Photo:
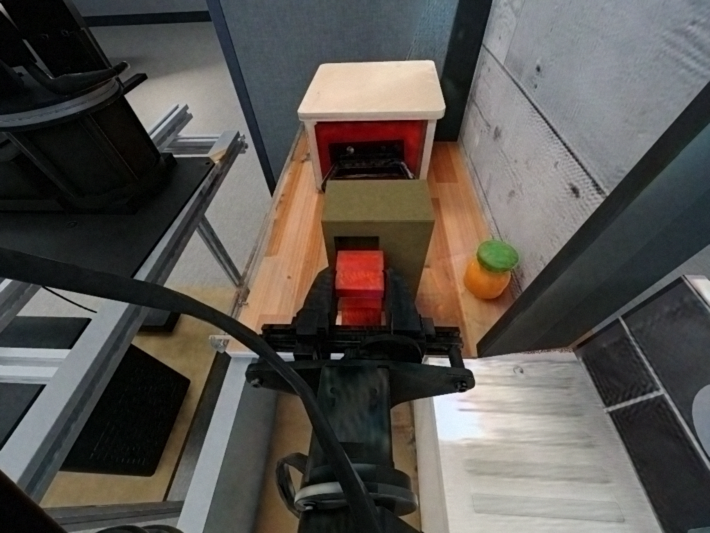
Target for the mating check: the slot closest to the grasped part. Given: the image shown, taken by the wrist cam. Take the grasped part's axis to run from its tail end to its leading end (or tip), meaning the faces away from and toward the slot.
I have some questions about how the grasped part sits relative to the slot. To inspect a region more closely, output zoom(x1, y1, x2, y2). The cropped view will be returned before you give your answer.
zoom(290, 180, 420, 310)
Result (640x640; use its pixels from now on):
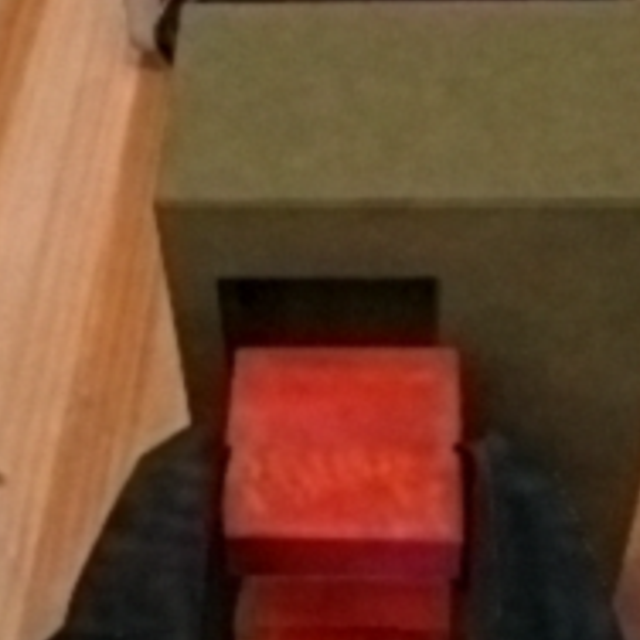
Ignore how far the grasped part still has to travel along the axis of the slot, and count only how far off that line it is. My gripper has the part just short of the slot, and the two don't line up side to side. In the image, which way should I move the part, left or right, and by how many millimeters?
Left, 2.8 mm
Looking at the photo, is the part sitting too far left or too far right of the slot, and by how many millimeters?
Too far right, 2.8 mm
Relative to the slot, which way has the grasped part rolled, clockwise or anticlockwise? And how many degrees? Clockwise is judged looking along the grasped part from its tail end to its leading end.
0°
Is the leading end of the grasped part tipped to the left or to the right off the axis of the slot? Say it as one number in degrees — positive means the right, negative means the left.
1
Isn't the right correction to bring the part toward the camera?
Yes
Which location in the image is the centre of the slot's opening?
(334, 424)
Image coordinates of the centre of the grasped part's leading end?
(352, 481)
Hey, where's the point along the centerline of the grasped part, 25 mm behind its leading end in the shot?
(347, 633)
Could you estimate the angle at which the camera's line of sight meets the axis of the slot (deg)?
51°
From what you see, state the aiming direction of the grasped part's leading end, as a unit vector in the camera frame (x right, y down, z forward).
[0.04, -0.79, 0.62]
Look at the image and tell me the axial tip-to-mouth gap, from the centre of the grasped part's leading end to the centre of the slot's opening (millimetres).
8.2 mm
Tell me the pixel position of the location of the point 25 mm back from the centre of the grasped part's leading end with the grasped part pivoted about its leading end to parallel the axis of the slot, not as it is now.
(349, 632)
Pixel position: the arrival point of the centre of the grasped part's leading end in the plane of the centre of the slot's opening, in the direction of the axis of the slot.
(353, 437)
